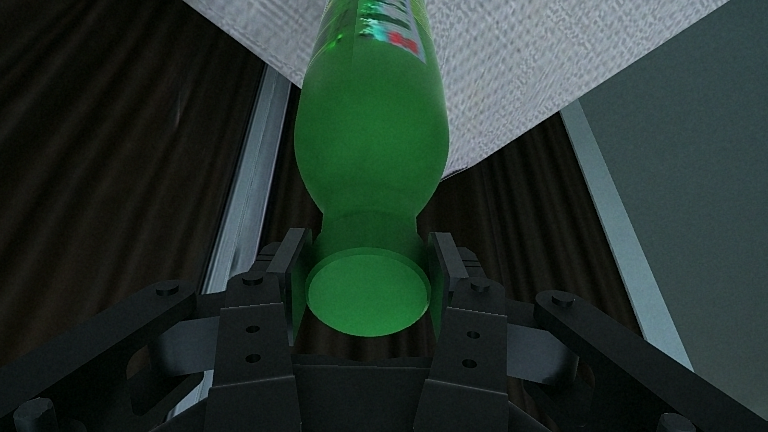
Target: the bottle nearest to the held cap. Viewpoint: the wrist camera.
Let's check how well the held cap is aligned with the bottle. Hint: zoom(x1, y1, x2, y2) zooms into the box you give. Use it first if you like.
zoom(280, 200, 440, 360)
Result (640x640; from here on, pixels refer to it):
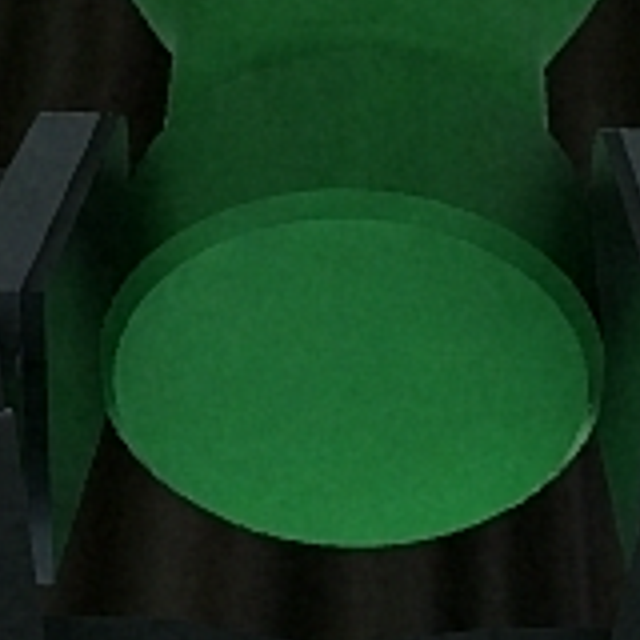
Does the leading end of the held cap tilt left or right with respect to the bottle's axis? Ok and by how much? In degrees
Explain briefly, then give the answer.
Leading end at [357, 242]
10 mm back along its center line: [354, 326]
If it were straight, that would be at [355, 343]
The difference has a component of 1.4 px left
At about 12.24 px/mm, that's 1.4 / 12.24 = 0.1 mm
Its rear end leans asin(0.1 / 10) = 1° that way, so its leading end points right
Answer: 1° right
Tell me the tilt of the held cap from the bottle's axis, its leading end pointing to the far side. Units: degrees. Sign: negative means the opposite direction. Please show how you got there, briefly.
If it were straight, the held cap would be seen about 55° from end-on
It's seen about 43° from end-on
Its rear end leans 55 - 43 = 12° to the near side, so its leading end points to the far side
Answer: +12
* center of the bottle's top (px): [356, 167]
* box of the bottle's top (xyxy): [167, 46, 542, 272]
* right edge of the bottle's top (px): [544, 173]
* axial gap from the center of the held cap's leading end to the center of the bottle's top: 8.0 mm
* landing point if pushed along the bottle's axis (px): [360, 167]
